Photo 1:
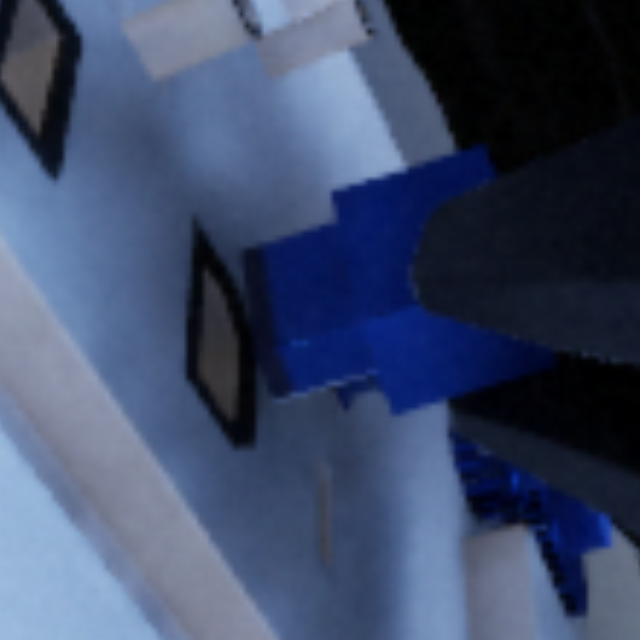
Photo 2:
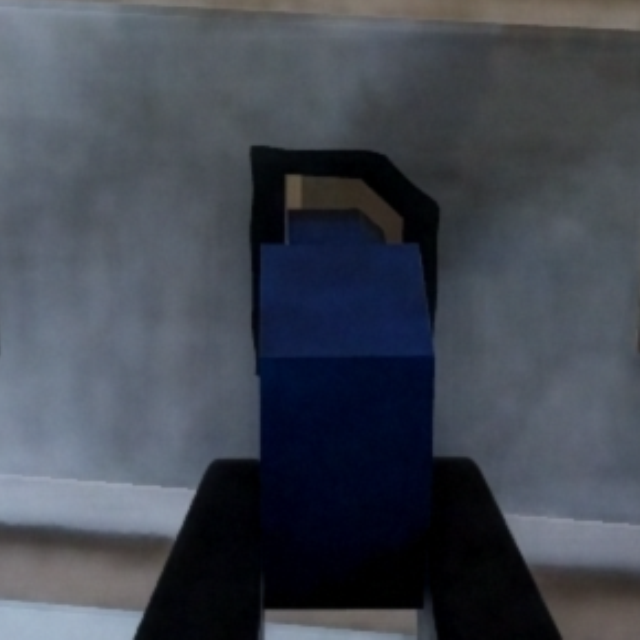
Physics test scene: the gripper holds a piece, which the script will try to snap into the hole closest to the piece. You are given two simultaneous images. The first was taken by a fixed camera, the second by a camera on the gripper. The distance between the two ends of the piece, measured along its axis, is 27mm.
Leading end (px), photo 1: (259, 330)
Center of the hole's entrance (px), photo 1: (224, 344)
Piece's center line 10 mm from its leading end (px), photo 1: (356, 301)
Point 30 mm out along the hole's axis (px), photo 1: (511, 244)
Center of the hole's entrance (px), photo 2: (342, 270)
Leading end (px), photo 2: (335, 298)
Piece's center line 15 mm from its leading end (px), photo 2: (340, 396)
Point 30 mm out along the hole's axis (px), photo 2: (301, 509)
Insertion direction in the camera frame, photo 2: [0.12, -0.44, 0.89]
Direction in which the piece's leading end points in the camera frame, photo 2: [-0.01, -0.35, 0.94]
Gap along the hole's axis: 4 mm
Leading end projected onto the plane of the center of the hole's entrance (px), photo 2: (339, 271)
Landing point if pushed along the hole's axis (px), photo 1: (223, 343)
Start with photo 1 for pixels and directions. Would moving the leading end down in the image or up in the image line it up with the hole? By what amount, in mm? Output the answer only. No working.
0 mm
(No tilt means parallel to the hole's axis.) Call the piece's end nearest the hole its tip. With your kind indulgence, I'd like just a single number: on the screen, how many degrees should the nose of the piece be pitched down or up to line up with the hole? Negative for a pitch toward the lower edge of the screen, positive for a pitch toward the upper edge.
-2°
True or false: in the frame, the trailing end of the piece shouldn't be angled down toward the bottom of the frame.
True
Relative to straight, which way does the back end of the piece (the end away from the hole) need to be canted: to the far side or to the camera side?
Camera side
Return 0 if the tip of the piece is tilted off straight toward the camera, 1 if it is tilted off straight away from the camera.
0
